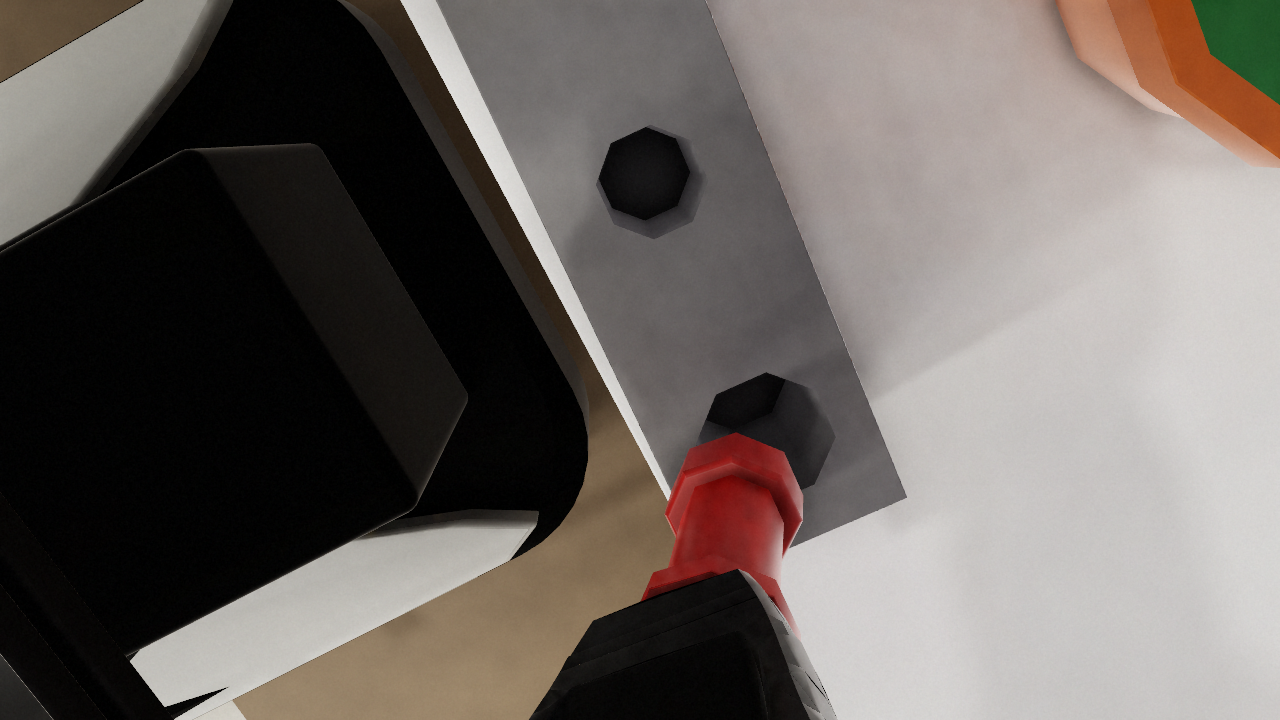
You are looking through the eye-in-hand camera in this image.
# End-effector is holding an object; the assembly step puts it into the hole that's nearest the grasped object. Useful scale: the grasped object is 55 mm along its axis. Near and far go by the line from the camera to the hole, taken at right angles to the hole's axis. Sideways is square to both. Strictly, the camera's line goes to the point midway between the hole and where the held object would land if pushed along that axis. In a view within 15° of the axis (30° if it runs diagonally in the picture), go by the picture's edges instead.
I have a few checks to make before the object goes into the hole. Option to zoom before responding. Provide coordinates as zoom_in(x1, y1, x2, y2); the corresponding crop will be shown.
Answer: zoom_in(560, 270, 920, 630)
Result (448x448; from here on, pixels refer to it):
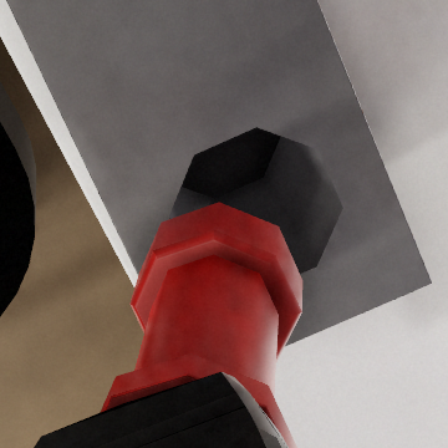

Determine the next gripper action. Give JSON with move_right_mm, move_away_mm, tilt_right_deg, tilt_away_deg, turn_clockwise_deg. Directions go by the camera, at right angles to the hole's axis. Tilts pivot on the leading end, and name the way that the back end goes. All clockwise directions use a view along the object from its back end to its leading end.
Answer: {"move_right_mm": 7.5, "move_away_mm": -2.4, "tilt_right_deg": 13, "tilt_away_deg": 0, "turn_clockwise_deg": 0}

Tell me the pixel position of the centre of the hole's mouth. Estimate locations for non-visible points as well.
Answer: [256, 211]

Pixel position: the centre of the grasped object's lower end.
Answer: [220, 273]

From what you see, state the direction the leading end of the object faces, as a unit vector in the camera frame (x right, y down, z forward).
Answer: [0.17, -0.33, 0.93]

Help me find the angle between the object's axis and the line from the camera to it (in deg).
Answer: 28°

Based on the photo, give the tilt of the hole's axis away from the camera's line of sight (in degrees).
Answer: 22°

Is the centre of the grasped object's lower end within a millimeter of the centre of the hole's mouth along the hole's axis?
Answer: no

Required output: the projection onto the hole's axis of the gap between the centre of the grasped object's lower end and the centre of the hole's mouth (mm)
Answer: 8 mm

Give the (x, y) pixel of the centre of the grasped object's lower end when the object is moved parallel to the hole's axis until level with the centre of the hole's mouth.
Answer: [211, 249]

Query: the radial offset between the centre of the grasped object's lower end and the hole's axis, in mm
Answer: 8 mm
